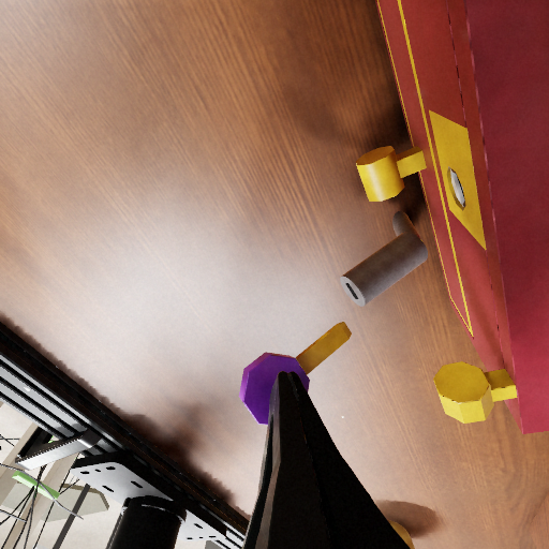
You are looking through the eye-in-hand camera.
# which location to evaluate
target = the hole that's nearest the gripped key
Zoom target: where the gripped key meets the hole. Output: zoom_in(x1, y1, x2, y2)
zoom_in(290, 280, 440, 430)
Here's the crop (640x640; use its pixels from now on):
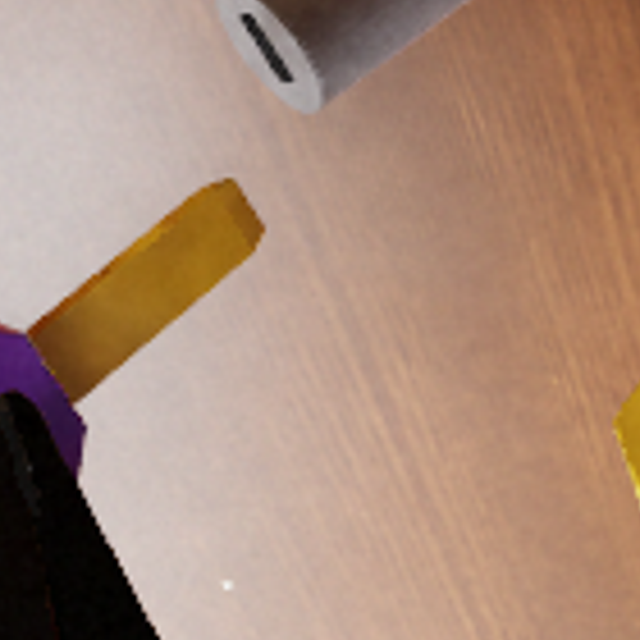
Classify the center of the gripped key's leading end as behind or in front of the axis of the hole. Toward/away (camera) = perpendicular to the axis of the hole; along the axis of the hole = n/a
in front
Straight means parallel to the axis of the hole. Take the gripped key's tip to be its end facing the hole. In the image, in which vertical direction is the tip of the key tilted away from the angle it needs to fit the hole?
Up
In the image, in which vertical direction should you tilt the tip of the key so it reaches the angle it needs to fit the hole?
Down
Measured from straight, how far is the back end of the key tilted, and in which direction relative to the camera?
7°, toward the camera
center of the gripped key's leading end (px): (248, 202)
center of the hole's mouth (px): (266, 48)
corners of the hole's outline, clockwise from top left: (236, 14), (252, 13), (297, 84), (281, 83)
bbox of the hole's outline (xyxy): [236, 13, 297, 84]
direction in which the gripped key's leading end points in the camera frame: [0.78, -0.54, 0.30]
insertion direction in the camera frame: [0.82, -0.55, 0.17]
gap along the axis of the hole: 13.7 mm
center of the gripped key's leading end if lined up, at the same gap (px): (168, 120)
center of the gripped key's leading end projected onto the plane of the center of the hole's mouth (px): (350, 126)
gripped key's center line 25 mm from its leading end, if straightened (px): (51, 349)
